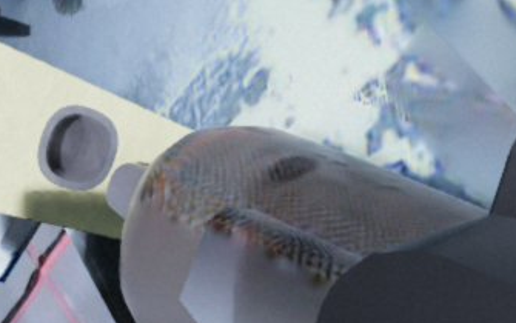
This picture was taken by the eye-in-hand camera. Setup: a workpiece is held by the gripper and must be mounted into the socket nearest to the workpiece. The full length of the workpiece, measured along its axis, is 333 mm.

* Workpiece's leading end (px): [130, 188]
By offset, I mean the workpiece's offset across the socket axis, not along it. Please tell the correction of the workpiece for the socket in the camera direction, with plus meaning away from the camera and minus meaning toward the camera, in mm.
-10 mm
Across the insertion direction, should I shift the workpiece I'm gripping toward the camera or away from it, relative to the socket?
I should shift it toward the camera.
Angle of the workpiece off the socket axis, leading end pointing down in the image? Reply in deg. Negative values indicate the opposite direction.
-1
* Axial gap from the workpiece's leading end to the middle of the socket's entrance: 16 mm
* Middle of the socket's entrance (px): [79, 149]
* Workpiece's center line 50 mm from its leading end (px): [240, 245]
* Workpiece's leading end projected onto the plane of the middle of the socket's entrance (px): [100, 174]
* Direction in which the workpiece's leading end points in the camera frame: [-0.77, -0.39, 0.51]
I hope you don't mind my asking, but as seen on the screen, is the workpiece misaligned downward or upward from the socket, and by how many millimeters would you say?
Downward, 4 mm
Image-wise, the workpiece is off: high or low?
Low
